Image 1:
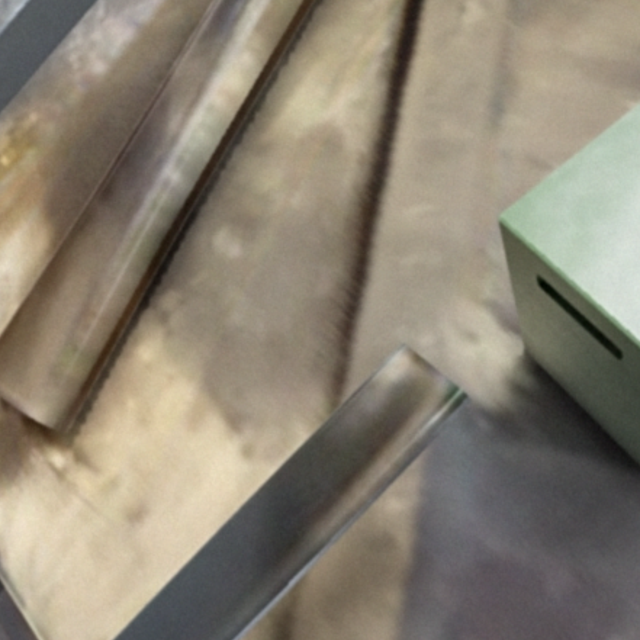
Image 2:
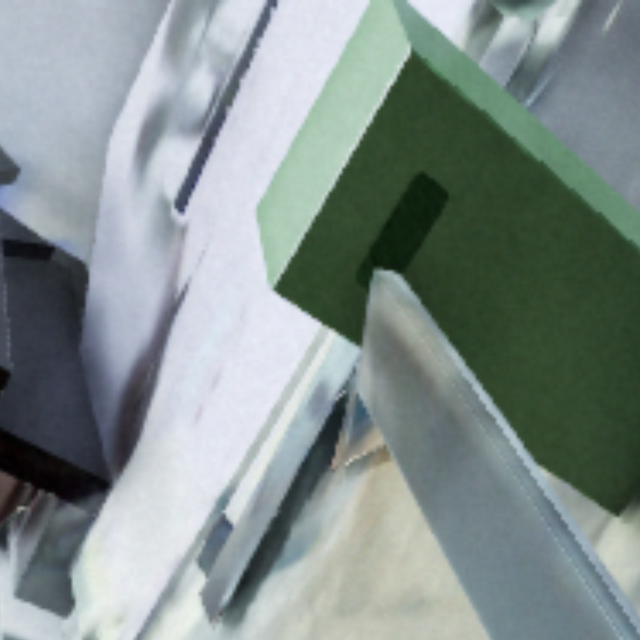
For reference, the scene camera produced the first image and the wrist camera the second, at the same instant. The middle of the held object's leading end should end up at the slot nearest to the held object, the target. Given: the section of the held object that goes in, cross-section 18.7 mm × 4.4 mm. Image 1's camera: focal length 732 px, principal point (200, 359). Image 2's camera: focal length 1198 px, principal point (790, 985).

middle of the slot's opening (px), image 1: (577, 316)
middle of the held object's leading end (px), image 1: (436, 369)
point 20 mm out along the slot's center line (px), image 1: (484, 387)
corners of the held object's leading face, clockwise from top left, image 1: (401, 340), (463, 390), (474, 401), (412, 351)
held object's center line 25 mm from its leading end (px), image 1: (340, 467)
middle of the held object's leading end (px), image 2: (378, 335)
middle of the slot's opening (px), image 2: (401, 237)
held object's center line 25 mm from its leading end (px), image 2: (425, 411)
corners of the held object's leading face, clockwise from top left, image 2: (373, 266), (404, 274), (383, 398), (354, 392)
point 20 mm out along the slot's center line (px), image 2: (421, 298)
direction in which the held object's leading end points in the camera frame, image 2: [-0.44, -0.71, 0.54]
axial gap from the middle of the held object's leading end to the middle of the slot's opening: 24.5 mm
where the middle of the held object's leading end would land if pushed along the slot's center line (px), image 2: (357, 258)
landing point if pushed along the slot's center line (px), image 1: (549, 282)
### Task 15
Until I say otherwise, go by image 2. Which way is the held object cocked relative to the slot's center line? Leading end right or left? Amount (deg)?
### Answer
8 degrees left
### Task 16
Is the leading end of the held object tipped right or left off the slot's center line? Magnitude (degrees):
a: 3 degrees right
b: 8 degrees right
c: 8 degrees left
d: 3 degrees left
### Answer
c
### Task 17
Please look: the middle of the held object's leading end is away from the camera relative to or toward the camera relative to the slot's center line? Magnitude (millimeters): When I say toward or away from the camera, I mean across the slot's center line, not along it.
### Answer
1.8 mm away
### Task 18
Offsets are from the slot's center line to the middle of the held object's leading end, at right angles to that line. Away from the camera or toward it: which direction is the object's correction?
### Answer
Toward the camera.
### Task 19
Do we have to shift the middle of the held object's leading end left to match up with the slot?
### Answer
no
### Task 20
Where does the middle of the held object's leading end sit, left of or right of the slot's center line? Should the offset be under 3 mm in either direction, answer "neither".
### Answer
left
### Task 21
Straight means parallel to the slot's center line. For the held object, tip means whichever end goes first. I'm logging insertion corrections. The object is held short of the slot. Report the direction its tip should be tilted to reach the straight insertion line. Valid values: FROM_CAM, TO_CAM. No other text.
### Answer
TO_CAM
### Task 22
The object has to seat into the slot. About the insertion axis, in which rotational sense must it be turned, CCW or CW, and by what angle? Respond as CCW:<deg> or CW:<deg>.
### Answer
CW:20
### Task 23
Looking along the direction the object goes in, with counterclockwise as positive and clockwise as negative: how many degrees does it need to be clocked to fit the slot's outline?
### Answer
-20°
